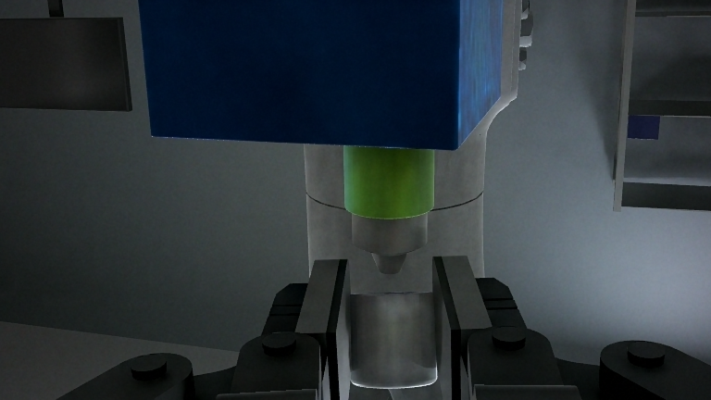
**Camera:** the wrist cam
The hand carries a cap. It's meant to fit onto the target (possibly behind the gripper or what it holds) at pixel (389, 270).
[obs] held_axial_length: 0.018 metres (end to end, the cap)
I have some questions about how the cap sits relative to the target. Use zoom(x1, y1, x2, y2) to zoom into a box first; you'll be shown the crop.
zoom(300, 220, 480, 400)
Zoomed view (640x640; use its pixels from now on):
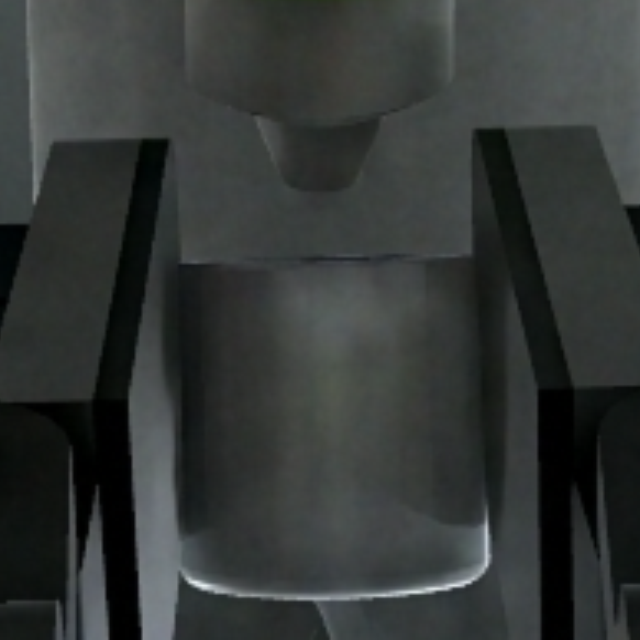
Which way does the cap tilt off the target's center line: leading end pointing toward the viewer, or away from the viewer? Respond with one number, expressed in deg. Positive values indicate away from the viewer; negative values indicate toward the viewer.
22
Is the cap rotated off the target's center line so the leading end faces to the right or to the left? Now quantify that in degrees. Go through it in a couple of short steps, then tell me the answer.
Leading end at [324, 258]
10 mm back along its center line: [329, 432]
If it were straight, that would be at [325, 415]
The difference has a component of 3.5 px to the right
At about 17.12 px/mm, that's 3.5 / 17.12 = 0.2 mm
Its rear end leans asin(0.2 / 10) = 1° that way, so its leading end points to the left
So: 1° left
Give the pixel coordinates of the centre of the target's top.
[320, 178]
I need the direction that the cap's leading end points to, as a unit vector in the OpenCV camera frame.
[-0.03, -0.99, 0.10]
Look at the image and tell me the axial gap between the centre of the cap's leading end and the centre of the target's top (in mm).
5.0
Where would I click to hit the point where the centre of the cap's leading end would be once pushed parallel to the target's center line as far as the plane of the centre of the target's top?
[323, 177]
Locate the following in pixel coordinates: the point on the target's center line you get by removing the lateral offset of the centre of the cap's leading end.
[321, 259]
